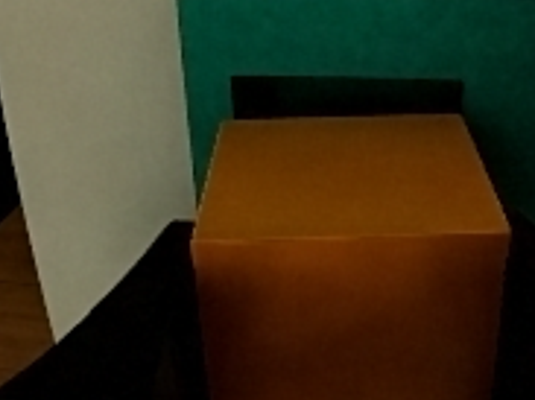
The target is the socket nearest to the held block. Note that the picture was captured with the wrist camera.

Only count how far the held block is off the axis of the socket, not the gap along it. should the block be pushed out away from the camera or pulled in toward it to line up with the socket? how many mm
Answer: pulled in toward the camera, 4 mm
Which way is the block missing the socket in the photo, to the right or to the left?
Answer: It's missing it to the right.
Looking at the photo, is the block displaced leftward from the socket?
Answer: No
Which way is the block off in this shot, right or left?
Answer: It's off to the right.
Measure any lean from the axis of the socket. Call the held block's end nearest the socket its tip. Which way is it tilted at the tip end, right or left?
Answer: left
